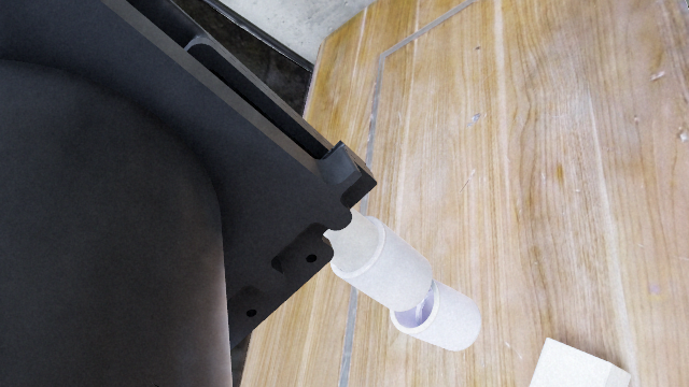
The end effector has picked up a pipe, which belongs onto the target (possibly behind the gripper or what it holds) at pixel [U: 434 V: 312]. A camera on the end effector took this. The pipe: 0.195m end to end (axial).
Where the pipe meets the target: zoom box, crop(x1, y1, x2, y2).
crop(240, 137, 490, 387)
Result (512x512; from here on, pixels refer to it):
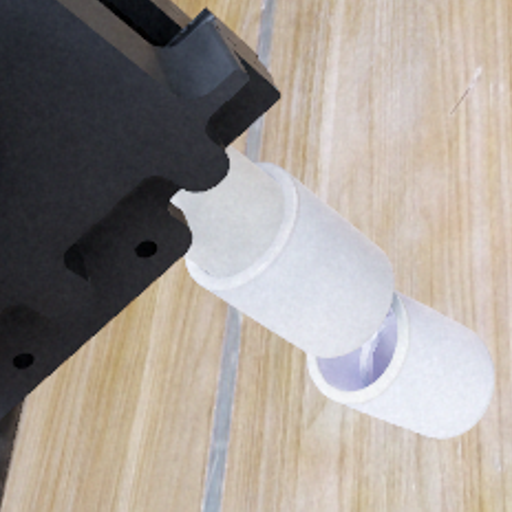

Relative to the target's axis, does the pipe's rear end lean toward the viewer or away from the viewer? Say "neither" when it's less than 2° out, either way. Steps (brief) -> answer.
Leading end at [340, 297]
50 mm back along its center line: [219, 210]
If it were straight, that would be at [205, 231]
The difference has a component of 3.0 px toward the viewer
At about 2.67 px/mm, that's 3.0 / 2.67 = 1.1 mm
Its rear end leans asin(1.1 / 50) = 1° that way, so its leading end points away from the viewer
Answer: neither

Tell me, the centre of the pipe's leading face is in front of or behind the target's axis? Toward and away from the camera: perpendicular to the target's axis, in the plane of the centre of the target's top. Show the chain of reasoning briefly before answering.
Leading end at [340, 297], target at [398, 359]
Gap along the axis ≈ 29.9 mm
Pushed straight on, it lands at [405, 329]
Its miss has a component of 5.0 px away from the viewer
Scale that way ≈ 2.92 px/mm
Offset = 5.0 / 2.92 = 1.7 mm
Answer: Behind

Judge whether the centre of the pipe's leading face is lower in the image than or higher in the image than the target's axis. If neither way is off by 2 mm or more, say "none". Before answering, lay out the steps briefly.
Leading end at [340, 297], target at [398, 359]
Gap along the axis ≈ 29.9 mm
Pushed straight on, it lands at [405, 329]
Its miss has a component of 30.2 px toward the top of the picture
Scale that way ≈ 3.58 px/mm
Offset = 30.2 / 3.58 = 8.4 mm
Answer: Higher

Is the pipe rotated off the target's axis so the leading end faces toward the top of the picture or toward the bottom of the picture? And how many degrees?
7° down
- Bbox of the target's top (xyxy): [359, 313, 440, 408]
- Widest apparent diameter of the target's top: 98 px
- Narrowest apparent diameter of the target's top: 79 px
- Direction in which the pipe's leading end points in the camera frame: [0.64, 0.52, 0.57]
